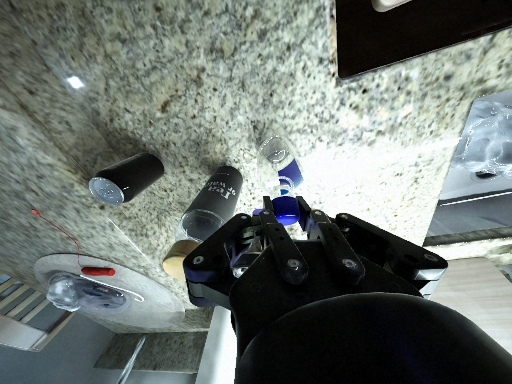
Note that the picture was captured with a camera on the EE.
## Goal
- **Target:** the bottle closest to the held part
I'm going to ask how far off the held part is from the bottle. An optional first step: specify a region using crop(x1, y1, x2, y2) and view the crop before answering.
crop(220, 150, 320, 250)
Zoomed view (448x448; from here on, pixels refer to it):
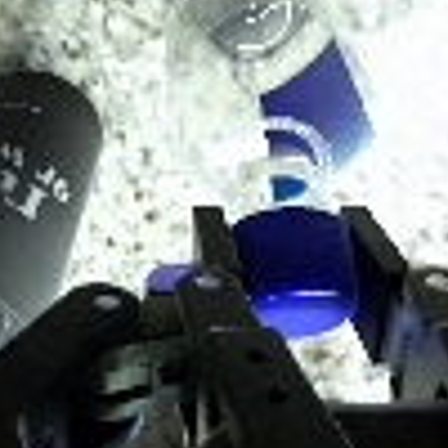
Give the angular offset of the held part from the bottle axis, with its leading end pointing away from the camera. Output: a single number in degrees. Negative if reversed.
-24.1
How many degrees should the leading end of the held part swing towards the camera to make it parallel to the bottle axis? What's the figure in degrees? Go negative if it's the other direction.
-24.1
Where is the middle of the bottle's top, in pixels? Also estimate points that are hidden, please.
(279, 212)
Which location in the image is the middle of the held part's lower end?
(283, 240)
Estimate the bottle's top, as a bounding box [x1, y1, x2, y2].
[229, 168, 330, 252]
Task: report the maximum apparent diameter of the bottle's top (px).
102 px
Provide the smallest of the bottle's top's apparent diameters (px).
83 px
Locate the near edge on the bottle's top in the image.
(273, 169)
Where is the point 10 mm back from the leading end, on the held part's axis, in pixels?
(287, 278)
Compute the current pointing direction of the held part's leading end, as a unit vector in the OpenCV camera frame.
[-0.01, -0.82, 0.57]
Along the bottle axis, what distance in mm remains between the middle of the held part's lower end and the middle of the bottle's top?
14.5 mm
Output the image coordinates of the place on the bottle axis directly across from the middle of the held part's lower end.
(284, 246)
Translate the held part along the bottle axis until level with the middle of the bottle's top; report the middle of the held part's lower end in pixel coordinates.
(278, 206)
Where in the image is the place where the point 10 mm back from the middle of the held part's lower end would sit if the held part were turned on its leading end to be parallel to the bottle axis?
(286, 266)
